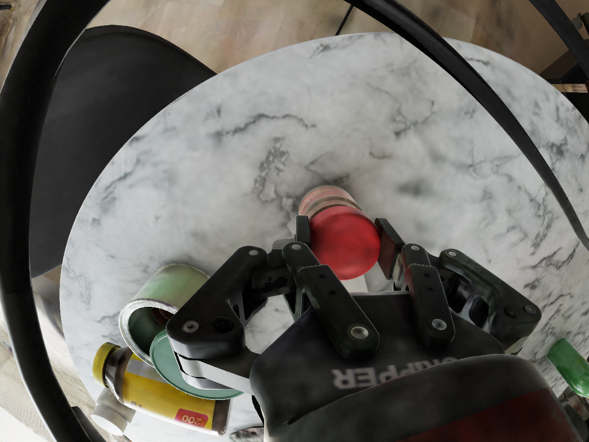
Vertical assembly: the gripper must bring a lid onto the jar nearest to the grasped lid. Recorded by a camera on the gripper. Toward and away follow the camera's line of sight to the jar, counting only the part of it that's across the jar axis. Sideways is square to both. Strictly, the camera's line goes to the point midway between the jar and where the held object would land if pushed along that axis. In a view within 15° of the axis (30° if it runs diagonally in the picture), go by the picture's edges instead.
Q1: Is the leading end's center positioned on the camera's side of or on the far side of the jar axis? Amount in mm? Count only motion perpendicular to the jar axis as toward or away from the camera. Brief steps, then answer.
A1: Leading end at (340, 240), jar at (337, 234)
Gap along the axis ≈ 10.5 mm
Pushed straight on, it lands at (338, 233)
Its miss has a component of 0.8 px towards the camera
Scale that way ≈ 1.45 px/mm
Offset = 0.8 / 1.45 = 0.6 mm
So: 0.6 mm to the camera's side
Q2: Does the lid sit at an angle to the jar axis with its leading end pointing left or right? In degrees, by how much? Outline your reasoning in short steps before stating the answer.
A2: Leading end at (340, 240)
10 mm back along its center line: (343, 248)
If it were straight, that would be at (343, 247)
The difference has a component of 0.5 px right
At about 1.77 px/mm, that's 0.5 / 1.77 = 0.3 mm
Its back end leans asin(0.3 / 10) = 2° that way, so its leading end points left
So: 2 degrees left
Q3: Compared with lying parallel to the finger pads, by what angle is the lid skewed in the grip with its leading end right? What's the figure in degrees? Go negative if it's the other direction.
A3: -1
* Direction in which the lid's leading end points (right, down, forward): [-0.03, -0.39, 0.92]
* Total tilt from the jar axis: 4 degrees
